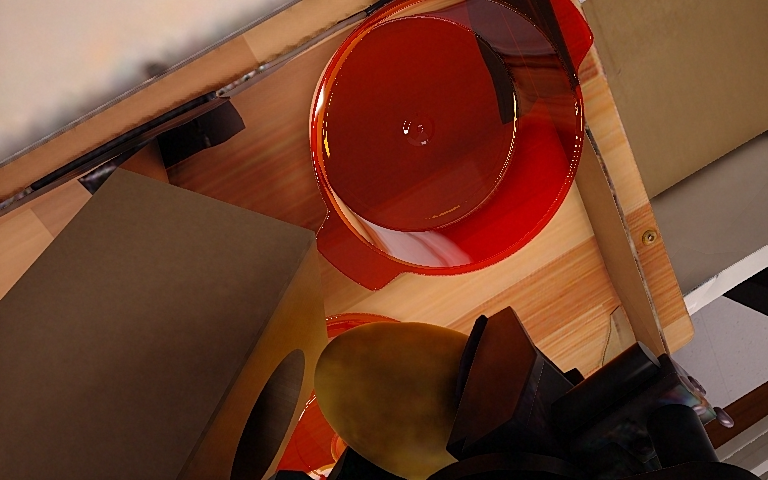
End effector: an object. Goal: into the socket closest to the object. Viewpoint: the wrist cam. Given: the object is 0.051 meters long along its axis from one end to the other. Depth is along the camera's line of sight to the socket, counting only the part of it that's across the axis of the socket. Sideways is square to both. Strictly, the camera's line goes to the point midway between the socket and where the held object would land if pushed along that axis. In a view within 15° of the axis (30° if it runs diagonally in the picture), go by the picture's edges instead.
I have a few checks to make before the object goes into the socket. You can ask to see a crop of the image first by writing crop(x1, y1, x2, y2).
crop(170, 70, 580, 480)
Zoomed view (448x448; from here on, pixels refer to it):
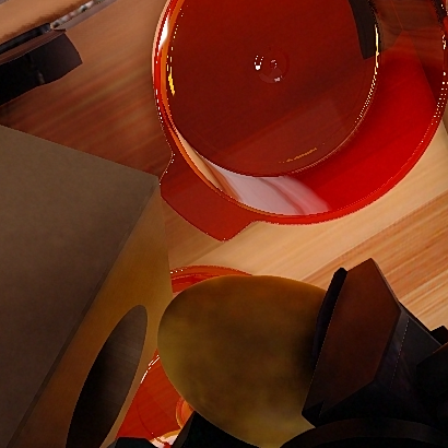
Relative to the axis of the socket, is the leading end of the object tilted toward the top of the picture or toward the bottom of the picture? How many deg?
Down, 1 degree
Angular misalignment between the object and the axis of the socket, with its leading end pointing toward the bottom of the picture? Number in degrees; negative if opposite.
+1
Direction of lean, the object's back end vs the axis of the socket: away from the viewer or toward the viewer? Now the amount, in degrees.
Toward, 3 degrees
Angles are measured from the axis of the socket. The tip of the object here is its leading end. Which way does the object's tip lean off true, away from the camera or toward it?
Away
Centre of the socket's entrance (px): [110, 386]
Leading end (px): [162, 320]
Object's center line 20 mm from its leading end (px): [252, 351]
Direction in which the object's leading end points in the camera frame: [-0.94, -0.27, 0.22]
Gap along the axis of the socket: 5 mm
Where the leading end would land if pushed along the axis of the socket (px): [139, 311]
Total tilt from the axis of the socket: 3 degrees
